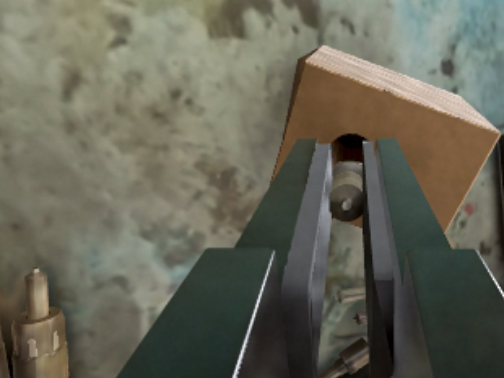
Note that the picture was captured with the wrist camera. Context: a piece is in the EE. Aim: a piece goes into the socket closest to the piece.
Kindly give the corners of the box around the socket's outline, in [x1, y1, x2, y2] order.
[327, 133, 375, 178]

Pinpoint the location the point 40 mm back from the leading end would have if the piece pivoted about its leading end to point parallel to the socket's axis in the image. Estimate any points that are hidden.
(341, 270)

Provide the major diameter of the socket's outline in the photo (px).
48 px

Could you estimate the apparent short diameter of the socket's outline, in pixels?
45 px

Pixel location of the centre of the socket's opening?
(351, 156)

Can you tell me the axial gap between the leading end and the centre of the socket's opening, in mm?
5.8 mm

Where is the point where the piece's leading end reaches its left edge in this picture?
(325, 180)

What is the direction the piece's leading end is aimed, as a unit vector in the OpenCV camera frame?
[0.01, -0.08, 1.00]

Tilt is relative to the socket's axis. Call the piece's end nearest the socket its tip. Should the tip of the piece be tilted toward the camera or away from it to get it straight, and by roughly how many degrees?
Toward the camera, 21°

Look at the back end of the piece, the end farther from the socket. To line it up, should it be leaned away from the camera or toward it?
Away

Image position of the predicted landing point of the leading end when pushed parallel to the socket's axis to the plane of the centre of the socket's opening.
(349, 174)

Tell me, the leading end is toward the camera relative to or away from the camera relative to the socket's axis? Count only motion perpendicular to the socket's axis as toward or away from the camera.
away

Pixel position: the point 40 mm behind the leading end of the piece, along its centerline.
(347, 201)

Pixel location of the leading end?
(349, 182)
